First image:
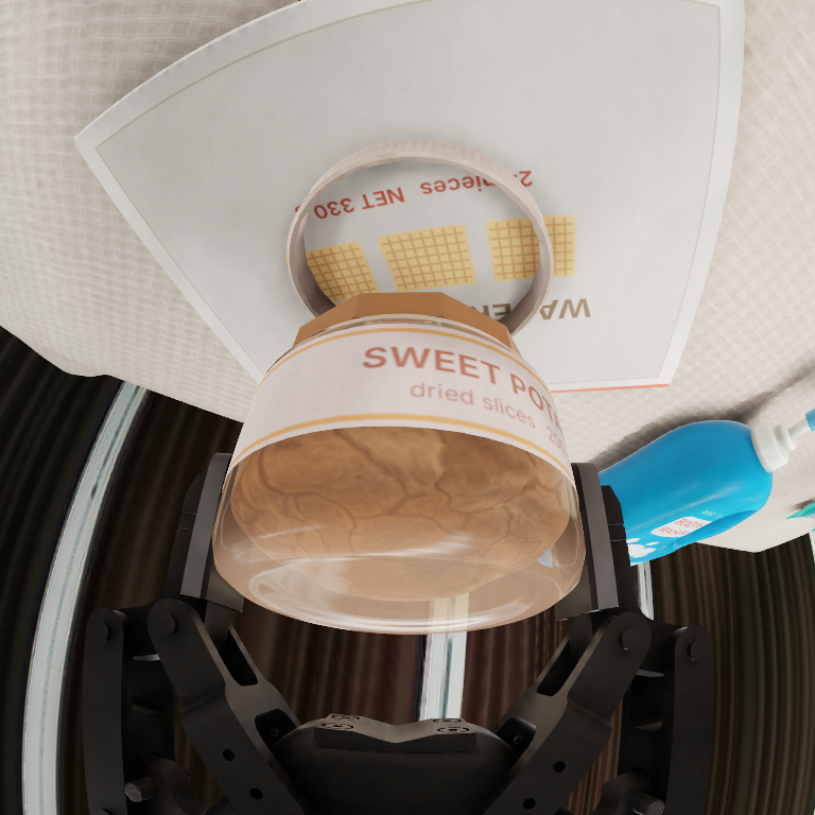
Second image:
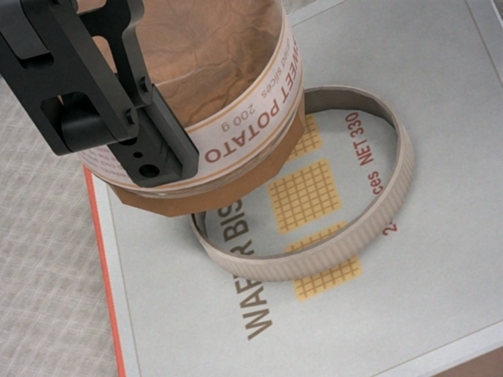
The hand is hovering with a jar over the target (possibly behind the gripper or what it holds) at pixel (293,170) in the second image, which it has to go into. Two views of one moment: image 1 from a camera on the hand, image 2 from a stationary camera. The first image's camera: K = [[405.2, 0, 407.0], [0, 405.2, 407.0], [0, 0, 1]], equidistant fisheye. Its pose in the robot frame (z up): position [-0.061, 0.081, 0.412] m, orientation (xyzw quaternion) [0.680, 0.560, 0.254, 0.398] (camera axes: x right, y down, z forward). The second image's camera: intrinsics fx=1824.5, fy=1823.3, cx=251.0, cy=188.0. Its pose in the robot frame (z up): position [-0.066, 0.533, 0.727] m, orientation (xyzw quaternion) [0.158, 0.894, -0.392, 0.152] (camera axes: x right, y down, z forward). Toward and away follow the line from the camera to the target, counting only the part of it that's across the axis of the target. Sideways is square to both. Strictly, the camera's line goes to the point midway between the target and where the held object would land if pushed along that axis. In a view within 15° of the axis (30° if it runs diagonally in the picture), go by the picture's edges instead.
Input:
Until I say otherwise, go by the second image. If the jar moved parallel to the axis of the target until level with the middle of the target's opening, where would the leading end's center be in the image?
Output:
(233, 183)

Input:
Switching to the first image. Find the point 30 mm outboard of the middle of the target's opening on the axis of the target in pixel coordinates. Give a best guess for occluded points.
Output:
(407, 350)

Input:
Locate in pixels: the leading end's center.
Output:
(404, 396)

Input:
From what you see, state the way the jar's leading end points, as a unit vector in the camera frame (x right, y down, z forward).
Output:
[0.03, -0.75, 0.66]

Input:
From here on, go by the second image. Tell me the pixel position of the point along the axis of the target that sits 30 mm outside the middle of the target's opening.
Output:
(259, 111)

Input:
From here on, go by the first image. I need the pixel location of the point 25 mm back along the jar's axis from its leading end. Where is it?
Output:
(401, 465)

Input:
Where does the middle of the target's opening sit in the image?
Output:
(417, 278)

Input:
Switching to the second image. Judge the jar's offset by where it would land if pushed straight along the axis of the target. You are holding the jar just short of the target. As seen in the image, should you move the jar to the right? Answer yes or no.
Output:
Yes

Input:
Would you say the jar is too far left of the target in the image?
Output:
Yes

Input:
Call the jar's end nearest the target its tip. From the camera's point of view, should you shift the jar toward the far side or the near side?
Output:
The near side

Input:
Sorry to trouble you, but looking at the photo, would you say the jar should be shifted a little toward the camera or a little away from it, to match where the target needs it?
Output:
toward

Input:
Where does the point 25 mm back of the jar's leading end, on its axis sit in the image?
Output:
(178, 81)

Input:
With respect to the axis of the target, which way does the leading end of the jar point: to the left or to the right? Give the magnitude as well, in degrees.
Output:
Left, 5 deg

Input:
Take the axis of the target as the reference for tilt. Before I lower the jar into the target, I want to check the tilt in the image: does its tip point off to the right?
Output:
No

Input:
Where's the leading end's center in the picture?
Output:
(200, 129)

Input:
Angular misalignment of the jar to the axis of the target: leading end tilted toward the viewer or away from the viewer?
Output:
Away

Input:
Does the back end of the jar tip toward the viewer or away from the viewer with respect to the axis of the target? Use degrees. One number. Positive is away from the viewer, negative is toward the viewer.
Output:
-7

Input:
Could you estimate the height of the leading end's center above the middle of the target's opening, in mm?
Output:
28.3 mm

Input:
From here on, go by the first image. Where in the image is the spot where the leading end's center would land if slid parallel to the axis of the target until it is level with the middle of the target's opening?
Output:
(413, 329)

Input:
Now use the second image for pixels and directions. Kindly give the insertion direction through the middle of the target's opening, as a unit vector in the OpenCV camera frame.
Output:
[0.40, 0.65, 0.65]

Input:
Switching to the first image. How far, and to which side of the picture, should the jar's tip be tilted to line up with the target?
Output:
3° to the right

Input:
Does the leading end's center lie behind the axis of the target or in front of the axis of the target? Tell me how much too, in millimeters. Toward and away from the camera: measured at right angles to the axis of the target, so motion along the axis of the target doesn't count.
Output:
Behind, 22.8 mm

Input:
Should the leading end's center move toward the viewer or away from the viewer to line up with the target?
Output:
Toward
